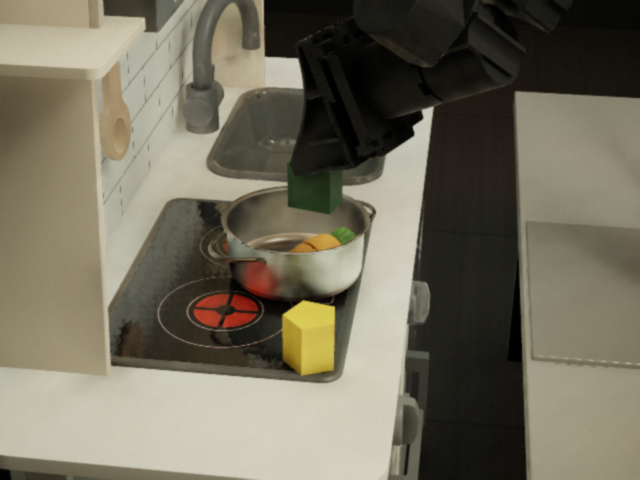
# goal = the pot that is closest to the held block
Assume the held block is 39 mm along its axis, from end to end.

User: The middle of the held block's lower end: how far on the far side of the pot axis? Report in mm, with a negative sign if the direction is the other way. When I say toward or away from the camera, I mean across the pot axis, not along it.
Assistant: -7.4

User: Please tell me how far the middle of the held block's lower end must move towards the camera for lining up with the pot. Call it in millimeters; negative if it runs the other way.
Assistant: -7.4

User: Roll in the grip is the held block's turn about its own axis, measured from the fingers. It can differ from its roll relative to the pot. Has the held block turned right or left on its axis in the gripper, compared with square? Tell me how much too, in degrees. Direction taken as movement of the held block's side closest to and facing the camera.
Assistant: Right, 11°
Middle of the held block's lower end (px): (315, 203)
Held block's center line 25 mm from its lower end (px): (315, 175)
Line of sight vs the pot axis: 63°
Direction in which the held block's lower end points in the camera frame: [0.01, 0.88, 0.47]
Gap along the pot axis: 16.5 mm
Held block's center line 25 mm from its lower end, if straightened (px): (315, 175)
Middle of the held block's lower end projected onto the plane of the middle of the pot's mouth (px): (315, 221)
